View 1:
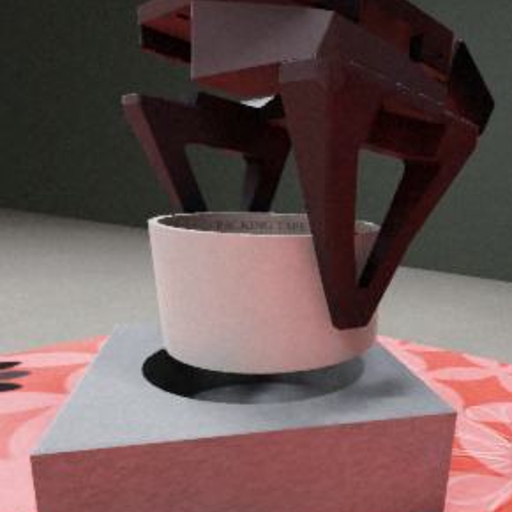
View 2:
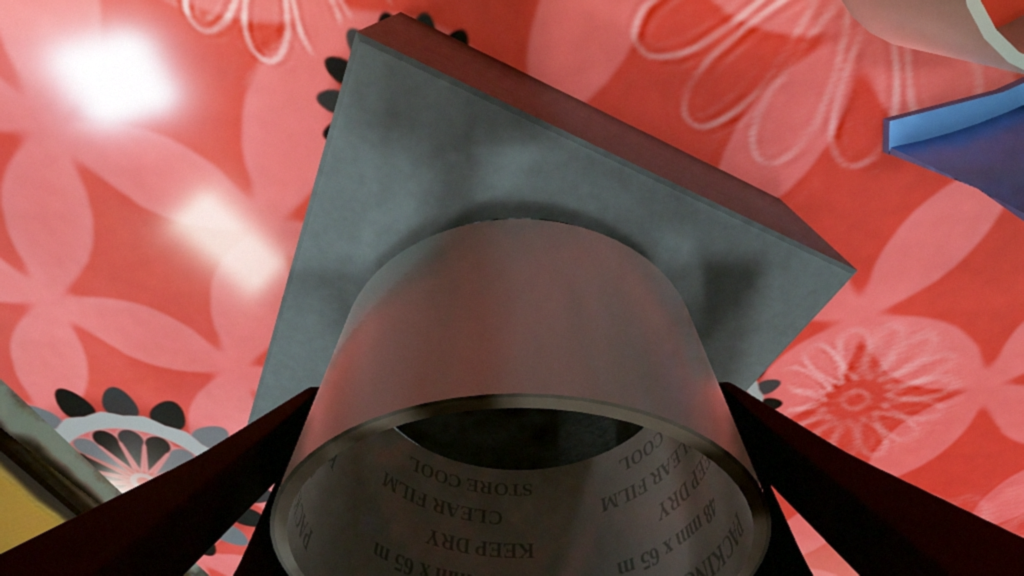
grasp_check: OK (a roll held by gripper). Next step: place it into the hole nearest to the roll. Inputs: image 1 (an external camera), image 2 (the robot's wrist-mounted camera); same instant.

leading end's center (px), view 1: (277, 333)
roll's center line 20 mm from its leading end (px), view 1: (275, 286)
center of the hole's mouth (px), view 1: (262, 360)
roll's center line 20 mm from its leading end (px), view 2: (518, 440)
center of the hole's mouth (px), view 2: (518, 365)
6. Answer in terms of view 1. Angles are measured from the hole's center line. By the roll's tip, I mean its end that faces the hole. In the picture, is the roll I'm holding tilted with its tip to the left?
No
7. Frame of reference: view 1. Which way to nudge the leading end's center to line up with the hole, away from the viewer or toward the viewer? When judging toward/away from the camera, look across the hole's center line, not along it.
toward
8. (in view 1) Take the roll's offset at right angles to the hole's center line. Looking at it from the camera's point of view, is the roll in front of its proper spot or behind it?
behind
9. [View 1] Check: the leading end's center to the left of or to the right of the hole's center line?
right
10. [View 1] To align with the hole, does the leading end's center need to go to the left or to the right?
left
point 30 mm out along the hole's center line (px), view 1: (263, 289)
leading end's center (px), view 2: (518, 371)
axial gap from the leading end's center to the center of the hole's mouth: 11 mm
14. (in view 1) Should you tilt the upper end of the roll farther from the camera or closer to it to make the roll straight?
farther
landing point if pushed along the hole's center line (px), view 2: (518, 343)
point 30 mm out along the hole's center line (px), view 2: (518, 455)
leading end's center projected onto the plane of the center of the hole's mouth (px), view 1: (277, 358)
